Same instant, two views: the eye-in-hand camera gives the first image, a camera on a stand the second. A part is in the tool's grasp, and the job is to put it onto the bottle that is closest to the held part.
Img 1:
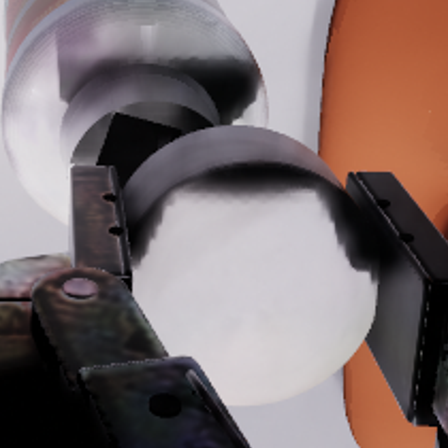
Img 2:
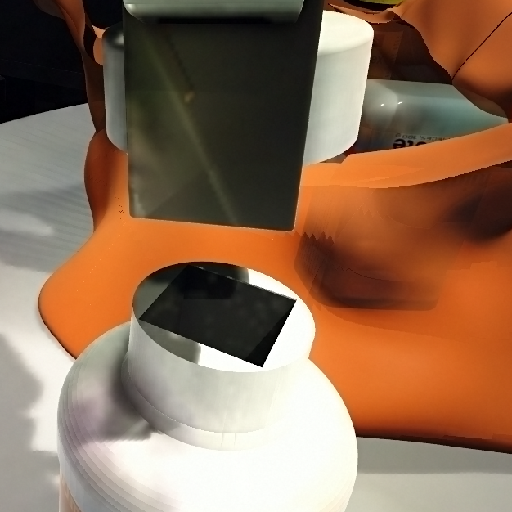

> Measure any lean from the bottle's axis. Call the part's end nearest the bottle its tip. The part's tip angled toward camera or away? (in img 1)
away
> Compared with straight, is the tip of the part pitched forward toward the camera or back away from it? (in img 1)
The tip is pitched back away from the camera.
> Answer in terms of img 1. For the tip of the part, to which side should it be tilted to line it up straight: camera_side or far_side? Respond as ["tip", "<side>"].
["tip", "camera_side"]
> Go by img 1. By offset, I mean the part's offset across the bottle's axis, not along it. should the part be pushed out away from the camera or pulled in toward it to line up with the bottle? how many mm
pushed out away from the camera, 1.0 mm
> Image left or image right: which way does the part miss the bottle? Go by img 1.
Image right
